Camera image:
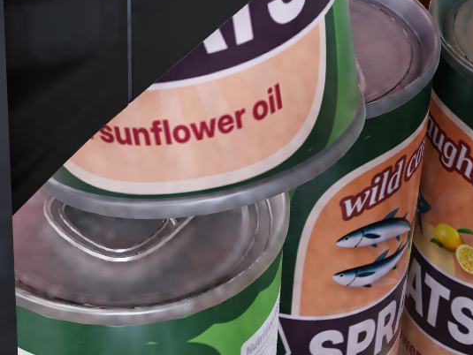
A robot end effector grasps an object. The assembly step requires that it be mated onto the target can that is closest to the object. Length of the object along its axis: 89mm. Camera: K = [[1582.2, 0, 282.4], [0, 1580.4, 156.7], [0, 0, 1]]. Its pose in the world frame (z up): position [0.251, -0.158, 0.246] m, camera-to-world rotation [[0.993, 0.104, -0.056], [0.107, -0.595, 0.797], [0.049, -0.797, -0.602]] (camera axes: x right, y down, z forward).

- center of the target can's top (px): (121, 197)
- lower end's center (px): (197, 132)
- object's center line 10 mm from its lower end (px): (187, 75)
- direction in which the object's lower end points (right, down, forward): [0.13, 0.87, 0.47]
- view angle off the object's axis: 63°
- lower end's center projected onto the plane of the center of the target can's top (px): (196, 176)
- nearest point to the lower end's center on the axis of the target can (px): (120, 152)
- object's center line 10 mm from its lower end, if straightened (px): (198, 80)
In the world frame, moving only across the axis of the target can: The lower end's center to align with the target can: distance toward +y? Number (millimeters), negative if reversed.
-7
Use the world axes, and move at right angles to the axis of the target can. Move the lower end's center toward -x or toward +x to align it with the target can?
-x
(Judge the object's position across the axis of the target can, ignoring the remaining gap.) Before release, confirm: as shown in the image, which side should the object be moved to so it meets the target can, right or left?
Left
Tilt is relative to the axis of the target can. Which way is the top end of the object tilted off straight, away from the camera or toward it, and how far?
Away from the camera, 9 degrees
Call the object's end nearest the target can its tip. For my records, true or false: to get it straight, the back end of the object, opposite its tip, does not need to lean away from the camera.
True
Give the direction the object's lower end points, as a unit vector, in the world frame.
[0.19, -0.13, -0.97]
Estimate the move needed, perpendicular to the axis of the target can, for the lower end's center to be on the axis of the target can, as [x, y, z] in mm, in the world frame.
[-10.8, -7.2, 0.0]
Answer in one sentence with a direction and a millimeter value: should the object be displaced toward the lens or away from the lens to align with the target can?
It should be displaced 5 mm toward the lens.
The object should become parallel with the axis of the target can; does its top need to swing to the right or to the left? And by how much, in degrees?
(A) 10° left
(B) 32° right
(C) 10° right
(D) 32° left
C
